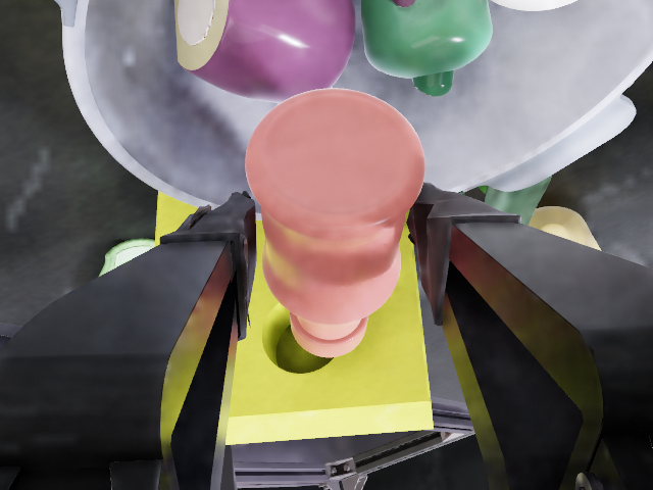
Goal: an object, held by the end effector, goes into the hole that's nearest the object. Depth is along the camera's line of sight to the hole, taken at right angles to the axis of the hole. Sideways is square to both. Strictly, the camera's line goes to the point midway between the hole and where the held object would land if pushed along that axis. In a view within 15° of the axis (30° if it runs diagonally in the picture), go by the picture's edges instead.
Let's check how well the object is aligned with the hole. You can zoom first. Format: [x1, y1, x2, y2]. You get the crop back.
[210, 160, 460, 410]
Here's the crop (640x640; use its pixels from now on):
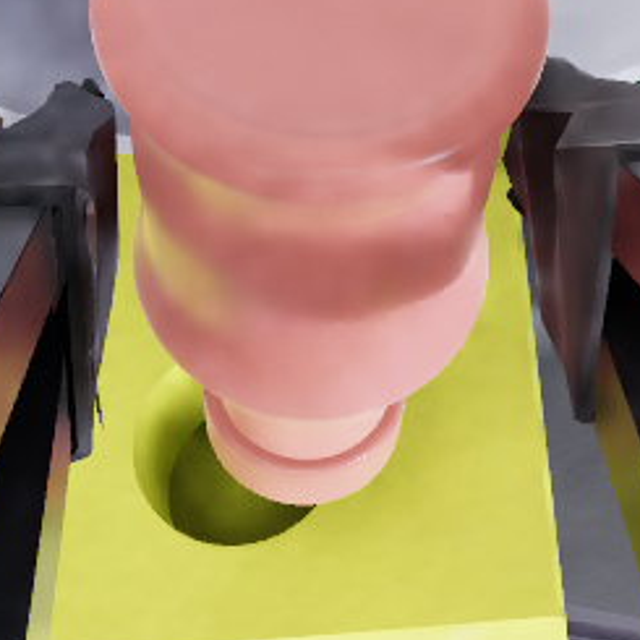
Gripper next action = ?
Swing the object's rear end 10.5° to the left, pivoting on its leading end. Move the object 0.75 cm to the left and 0.38 cm away from the viewer. Then guide it straight in.
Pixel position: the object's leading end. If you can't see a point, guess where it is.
x=303, y=417
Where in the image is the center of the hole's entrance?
x=236, y=441
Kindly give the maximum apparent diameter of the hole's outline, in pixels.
214
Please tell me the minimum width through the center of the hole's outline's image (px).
198
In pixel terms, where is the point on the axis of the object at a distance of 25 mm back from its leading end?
x=307, y=309
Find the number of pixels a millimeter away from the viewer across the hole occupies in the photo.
8.6
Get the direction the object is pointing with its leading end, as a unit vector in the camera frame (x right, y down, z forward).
[-0.01, 0.50, 0.87]
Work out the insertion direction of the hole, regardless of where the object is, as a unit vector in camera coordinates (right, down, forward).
[0.15, 0.42, 0.89]
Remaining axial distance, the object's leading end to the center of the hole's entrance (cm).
0.70 cm
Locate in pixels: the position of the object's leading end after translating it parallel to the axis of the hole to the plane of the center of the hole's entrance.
x=313, y=438
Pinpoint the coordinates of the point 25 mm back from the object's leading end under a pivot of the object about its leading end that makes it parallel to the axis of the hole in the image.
x=262, y=329
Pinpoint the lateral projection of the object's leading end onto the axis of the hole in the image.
x=224, y=420
